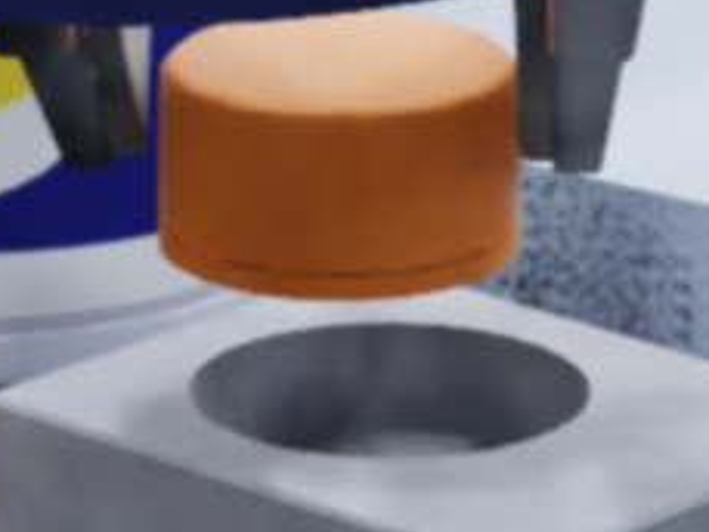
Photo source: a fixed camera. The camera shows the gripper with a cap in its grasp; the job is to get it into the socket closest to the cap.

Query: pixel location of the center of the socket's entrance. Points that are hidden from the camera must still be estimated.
[389, 388]
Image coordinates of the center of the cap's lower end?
[338, 247]
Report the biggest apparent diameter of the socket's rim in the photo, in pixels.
400
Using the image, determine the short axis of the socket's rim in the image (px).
135
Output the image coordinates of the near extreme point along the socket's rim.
[390, 458]
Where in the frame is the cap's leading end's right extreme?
[520, 248]
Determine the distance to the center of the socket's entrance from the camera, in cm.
65.6 cm
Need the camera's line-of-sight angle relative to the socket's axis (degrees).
70
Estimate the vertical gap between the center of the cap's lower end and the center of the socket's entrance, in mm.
12.8
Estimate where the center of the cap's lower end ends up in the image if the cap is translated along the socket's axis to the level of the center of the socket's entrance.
[338, 381]
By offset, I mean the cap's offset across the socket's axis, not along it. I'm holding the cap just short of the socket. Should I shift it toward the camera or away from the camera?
I should shift it toward the camera.
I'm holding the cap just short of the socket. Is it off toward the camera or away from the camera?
It's off away from the camera.
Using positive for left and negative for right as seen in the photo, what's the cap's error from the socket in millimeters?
+4.6 mm
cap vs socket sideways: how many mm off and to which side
4.6 mm, left
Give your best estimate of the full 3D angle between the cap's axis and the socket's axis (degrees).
0
